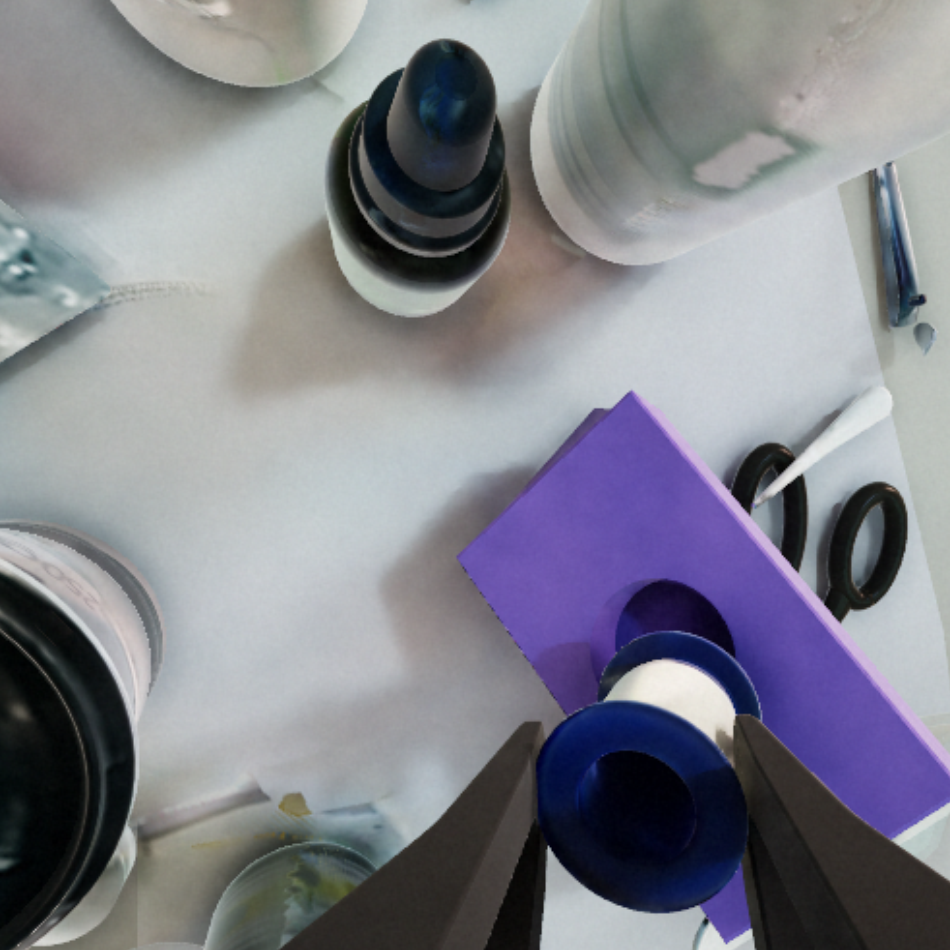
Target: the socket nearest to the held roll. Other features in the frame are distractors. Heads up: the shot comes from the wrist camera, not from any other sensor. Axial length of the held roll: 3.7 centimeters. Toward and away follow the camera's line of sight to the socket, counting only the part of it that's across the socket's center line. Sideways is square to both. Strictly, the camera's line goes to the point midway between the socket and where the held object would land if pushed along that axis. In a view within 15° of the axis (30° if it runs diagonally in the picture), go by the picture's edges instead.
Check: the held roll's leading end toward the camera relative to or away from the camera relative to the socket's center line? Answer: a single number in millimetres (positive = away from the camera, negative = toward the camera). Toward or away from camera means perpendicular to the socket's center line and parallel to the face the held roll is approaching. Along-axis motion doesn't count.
-2.0

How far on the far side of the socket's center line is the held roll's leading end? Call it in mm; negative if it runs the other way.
-2.0

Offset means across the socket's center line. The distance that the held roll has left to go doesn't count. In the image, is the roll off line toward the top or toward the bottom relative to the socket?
Toward the bottom

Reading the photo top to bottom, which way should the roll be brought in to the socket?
Toward the top
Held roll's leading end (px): (677, 712)
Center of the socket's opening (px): (660, 655)
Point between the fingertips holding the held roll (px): (638, 747)
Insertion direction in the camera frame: [0.37, 0.01, 0.93]
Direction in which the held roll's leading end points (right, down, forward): [0.27, -0.16, 0.95]
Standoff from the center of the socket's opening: 12.6 mm
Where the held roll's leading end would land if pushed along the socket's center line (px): (694, 701)
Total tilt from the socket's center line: 11°
